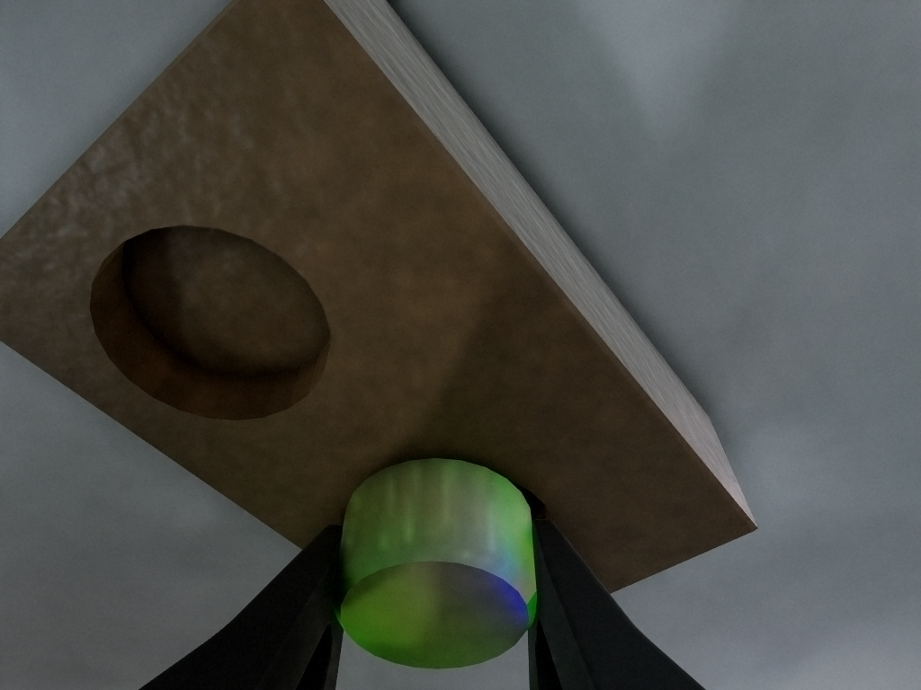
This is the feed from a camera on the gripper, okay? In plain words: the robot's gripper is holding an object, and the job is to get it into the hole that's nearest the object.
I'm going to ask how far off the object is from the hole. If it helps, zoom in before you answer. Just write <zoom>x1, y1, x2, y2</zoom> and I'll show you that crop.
<zoom>290, 300, 680, 690</zoom>
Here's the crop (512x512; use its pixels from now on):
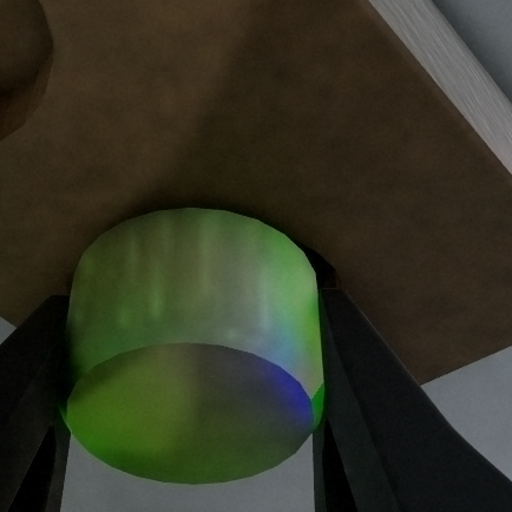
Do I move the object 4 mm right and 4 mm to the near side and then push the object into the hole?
Not yet. That move goes the wrong way. Move the object 4 mm right and 4 mm to the far side. Then slide it straight in.
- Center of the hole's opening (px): (226, 312)
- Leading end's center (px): (195, 294)
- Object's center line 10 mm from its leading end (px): (192, 363)
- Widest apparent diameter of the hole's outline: 244 px
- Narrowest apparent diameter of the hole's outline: 159 px
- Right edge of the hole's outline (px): (348, 313)
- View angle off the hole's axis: 51°
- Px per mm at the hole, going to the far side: 5.1
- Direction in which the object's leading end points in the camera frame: [0.01, -0.59, 0.81]
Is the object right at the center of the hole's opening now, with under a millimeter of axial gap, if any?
Yes
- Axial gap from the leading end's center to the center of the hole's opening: 1 mm
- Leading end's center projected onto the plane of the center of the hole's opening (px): (195, 289)
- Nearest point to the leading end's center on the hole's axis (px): (226, 316)
